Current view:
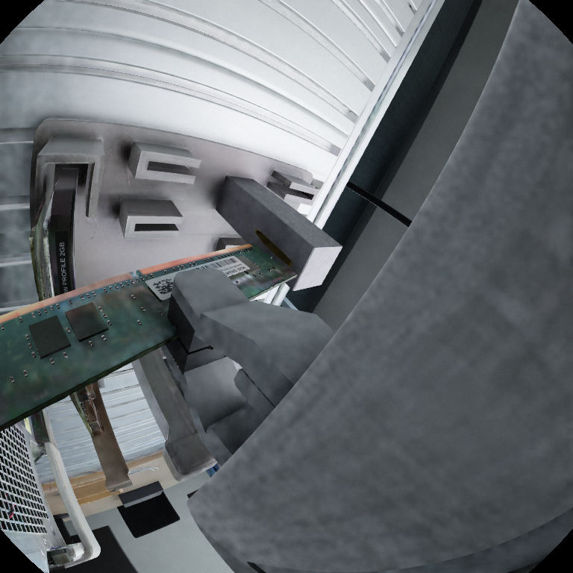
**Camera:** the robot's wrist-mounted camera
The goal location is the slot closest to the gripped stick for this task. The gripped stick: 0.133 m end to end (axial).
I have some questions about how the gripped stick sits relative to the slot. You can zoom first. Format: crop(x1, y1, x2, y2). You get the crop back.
crop(30, 140, 370, 480)
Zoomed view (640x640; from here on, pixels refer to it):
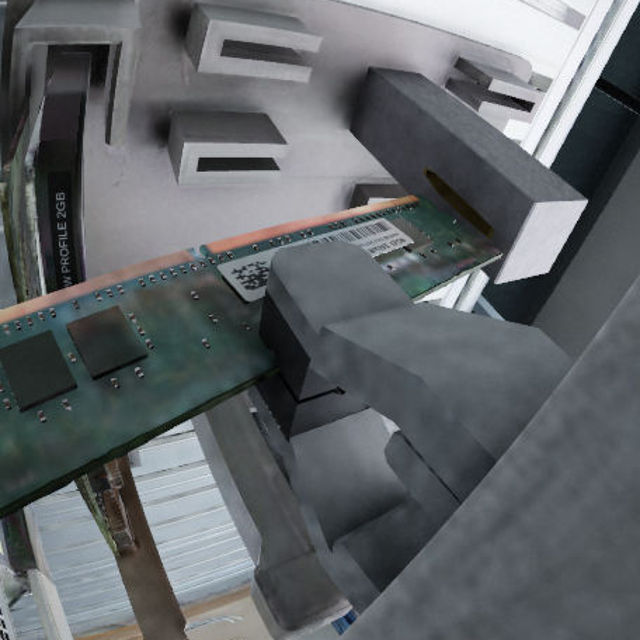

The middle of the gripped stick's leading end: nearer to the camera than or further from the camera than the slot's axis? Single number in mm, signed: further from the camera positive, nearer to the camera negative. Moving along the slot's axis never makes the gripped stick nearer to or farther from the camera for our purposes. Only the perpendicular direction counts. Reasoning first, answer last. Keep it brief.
Leading end at (458, 224), slot at (455, 200)
Gap along the axis ≈ 5.5 mm
Pushed straight in, it lands at (472, 222)
Its miss has a component of 15.5 px nearer to the camera
Scale that way ≈ 2.3 px/mm
Offset = 15.5 / 2.3 = 6.7 mm
=> -6.7

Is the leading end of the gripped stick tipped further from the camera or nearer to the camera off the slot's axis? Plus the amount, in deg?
Further, 16°

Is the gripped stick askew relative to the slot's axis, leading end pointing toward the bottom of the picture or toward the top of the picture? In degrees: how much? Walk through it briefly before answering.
Leading end at (458, 224)
50 mm back along its center line: (330, 268)
If it were straight, that would be at (292, 242)
The difference has a component of 27.0 px toward the bottom of the picture
At about 4.72 px/mm, that's 27.0 / 4.72 = 5.7 mm
Its rear end leans asin(5.7 / 50) = 7° that way, so its leading end points toward the top of the picture
=> Up, 7°

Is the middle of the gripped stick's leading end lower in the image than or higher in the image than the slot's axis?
Lower

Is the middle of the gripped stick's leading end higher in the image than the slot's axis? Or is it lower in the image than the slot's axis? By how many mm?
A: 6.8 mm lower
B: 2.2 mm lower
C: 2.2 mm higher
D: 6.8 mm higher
A
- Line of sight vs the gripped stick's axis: 33°
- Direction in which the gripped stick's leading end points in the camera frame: [0.48, -0.26, 0.84]
